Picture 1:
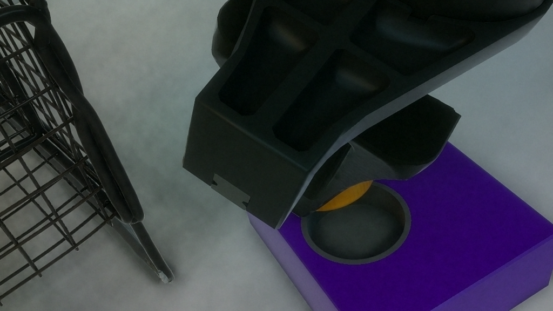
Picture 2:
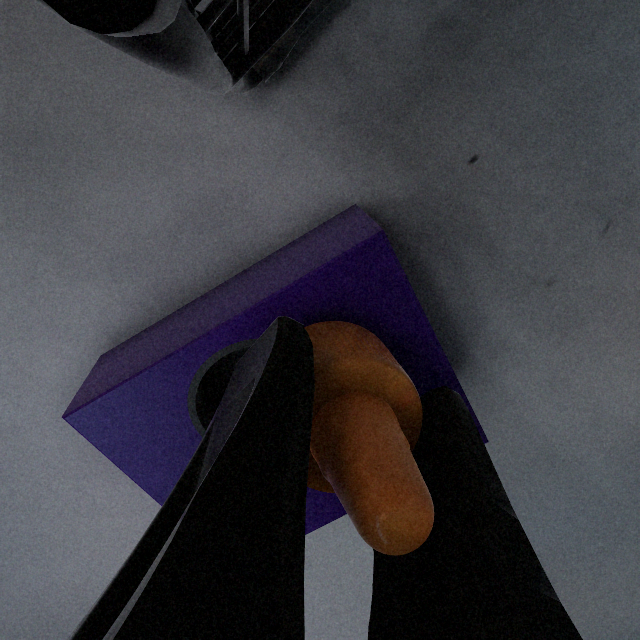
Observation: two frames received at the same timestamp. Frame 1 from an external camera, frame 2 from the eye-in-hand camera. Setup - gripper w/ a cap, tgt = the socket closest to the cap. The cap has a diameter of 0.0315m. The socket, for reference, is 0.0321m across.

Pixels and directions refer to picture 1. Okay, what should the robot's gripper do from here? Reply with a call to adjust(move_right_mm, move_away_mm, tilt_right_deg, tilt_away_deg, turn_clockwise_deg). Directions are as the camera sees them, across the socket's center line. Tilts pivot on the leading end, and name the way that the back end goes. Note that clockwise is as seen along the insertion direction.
adjust(6.8, -15.4, 7, -5, 0)
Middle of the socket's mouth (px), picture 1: (355, 219)
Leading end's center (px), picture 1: (329, 178)
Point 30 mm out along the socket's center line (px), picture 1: (348, 153)
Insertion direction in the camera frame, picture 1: [0.16, 0.71, 0.68]
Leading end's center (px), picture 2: (328, 384)
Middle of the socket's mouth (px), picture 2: (263, 403)
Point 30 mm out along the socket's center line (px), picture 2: (265, 502)
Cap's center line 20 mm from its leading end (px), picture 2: (352, 431)
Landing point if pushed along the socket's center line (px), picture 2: (325, 373)
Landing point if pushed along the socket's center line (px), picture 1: (330, 187)
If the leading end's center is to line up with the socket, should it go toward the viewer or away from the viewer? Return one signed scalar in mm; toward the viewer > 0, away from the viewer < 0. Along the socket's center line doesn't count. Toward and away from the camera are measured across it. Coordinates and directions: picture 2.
-5.8
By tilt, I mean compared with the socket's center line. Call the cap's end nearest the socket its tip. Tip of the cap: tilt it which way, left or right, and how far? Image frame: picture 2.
5° to the right
